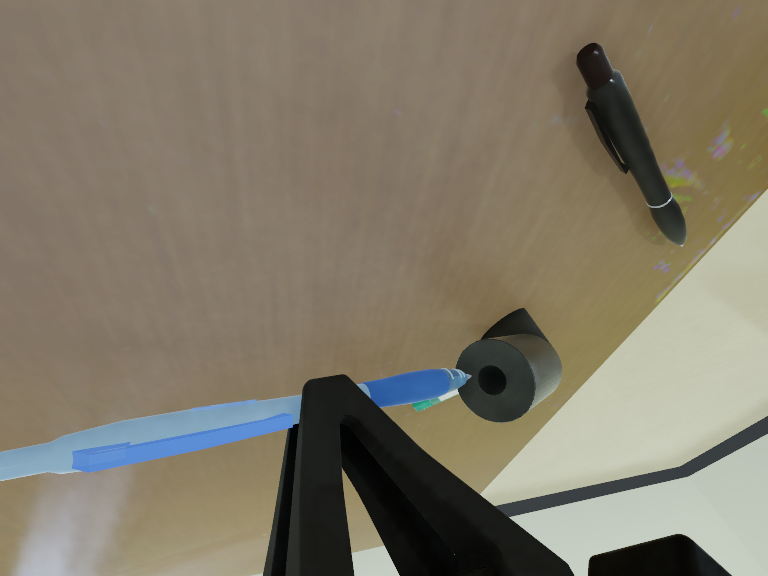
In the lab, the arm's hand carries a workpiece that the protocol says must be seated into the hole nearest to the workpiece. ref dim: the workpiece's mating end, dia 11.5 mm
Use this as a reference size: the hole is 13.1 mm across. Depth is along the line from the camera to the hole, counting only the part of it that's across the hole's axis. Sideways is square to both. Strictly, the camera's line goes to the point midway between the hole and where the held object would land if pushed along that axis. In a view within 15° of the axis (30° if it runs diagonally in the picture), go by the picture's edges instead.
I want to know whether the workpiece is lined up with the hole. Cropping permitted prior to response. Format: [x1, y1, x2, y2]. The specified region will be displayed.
[400, 300, 530, 430]
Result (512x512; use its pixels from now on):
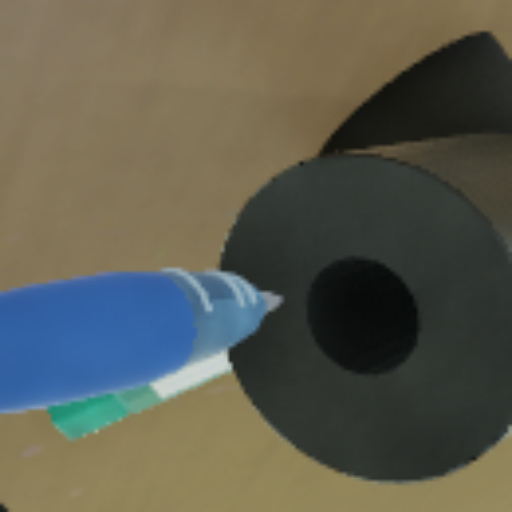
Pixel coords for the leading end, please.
[279, 299]
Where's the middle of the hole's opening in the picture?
[361, 315]
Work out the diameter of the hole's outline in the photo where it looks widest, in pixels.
123 px
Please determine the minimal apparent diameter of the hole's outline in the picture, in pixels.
106 px
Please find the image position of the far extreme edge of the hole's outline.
[311, 333]
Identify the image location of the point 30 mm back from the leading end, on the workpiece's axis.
[79, 337]
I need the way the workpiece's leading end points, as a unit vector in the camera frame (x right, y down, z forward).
[0.81, 0.03, 0.59]
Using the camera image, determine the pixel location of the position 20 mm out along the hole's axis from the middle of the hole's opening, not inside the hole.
[288, 345]
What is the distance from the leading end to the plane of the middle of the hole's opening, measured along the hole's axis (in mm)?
9.3 mm
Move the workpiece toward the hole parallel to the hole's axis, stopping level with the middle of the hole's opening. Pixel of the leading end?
[312, 288]
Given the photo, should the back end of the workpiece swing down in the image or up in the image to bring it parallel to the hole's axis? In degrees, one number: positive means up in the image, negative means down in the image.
-5
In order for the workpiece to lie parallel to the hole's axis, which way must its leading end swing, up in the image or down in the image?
Up
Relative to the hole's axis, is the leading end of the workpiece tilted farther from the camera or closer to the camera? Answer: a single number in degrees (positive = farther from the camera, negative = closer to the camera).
-15
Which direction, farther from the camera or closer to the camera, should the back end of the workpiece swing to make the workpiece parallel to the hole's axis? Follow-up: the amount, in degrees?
Closer, 15 degrees
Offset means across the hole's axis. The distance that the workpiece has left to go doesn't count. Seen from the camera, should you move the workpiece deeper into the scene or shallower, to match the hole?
Shallower
